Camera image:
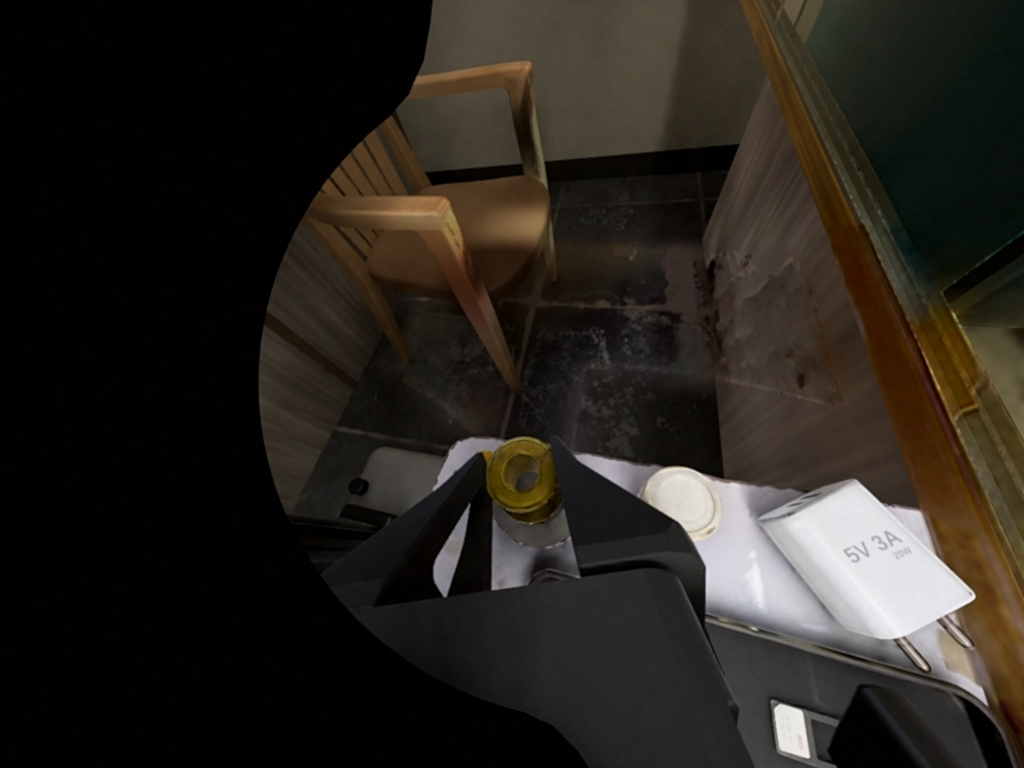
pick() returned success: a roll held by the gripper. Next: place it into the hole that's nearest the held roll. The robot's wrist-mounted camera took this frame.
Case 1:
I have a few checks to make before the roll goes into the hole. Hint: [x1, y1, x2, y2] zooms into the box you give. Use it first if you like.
[460, 410, 610, 560]
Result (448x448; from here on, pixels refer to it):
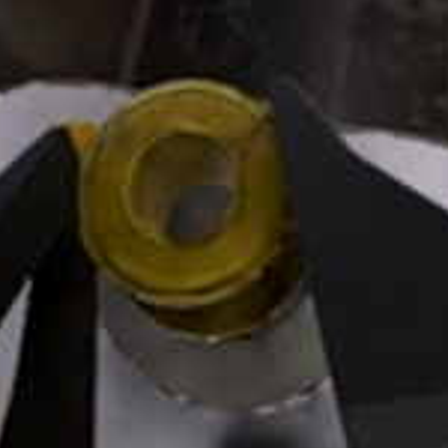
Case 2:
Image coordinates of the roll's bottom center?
[210, 230]
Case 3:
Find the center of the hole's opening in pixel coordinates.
[230, 242]
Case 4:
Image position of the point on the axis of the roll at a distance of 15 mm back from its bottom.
[188, 197]
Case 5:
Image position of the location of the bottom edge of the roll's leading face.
[210, 340]
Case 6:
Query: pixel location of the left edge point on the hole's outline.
[142, 245]
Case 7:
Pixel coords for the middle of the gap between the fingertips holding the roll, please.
[178, 136]
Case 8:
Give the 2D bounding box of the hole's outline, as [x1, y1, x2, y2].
[144, 153, 320, 339]
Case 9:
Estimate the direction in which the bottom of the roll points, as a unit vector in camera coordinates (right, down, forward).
[0.25, 0.58, 0.78]
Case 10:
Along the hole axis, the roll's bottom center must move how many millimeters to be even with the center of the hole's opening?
Unclear from nearly end-on: probably 19 to 37 mm. A side view would settle it.
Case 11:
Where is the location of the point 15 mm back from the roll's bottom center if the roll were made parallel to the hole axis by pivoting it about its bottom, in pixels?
[196, 209]
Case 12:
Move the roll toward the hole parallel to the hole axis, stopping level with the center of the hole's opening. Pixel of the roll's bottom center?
[229, 258]
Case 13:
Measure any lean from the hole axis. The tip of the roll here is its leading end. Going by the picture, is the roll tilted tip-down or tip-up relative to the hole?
tip-down
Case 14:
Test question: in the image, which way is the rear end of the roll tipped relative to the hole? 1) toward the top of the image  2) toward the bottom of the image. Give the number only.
1
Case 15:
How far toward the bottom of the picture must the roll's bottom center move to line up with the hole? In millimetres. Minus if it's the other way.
-2.8
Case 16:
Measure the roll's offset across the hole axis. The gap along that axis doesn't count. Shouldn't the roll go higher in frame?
Yes
